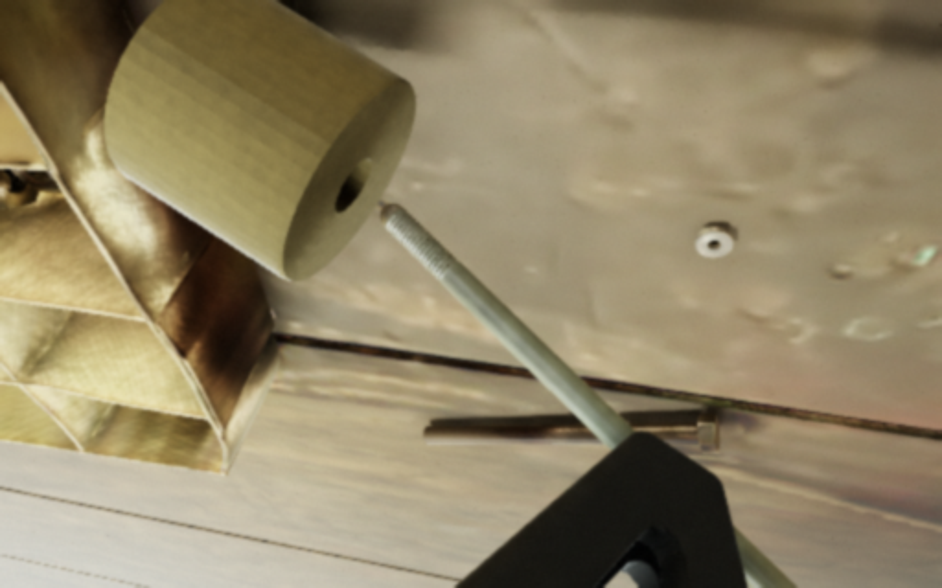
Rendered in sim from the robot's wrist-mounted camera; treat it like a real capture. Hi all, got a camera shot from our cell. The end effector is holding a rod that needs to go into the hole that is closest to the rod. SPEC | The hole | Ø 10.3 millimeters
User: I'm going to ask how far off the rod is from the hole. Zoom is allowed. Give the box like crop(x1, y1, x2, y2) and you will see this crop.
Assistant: crop(280, 100, 470, 290)
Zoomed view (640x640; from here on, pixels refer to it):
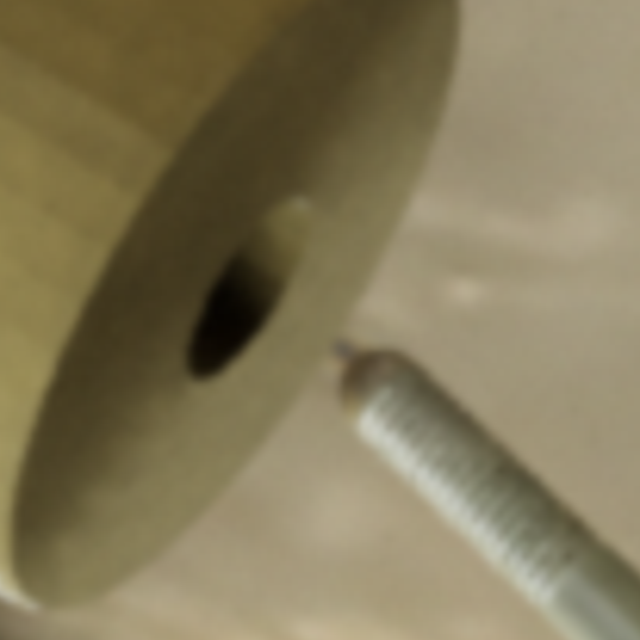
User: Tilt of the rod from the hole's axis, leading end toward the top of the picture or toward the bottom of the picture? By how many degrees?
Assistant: Up, 11 degrees
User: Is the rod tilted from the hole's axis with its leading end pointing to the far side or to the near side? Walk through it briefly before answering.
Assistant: If it were straight, the rod would be seen about 76° from end-on
It's seen about 67° from end-on
Its tail end leans 76 - 67 = 9° to the near side, so its leading end points to the far side
=> Far side
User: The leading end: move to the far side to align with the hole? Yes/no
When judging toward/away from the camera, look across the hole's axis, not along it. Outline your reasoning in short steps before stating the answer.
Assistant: Leading end at (356, 367), hole at (250, 290)
Gap along the axis ≈ 5.5 mm
Pushed straight in, it lands at (265, 310)
Its miss has a component of 23.3 px to the far side
Scale that way ≈ 6.04 px/mm
Offset = 23.3 / 6.04 = 3.9 mm
=> No
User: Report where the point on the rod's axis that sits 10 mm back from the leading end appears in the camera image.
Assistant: (493, 499)
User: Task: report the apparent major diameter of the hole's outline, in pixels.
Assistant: 209 px
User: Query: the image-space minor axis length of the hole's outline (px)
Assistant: 64 px
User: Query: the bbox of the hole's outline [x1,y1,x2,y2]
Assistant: [187, 199, 311, 380]
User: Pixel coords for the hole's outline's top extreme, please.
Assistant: (306, 200)
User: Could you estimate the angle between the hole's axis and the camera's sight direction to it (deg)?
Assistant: 73 degrees
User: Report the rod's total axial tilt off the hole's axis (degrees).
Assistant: 15 degrees
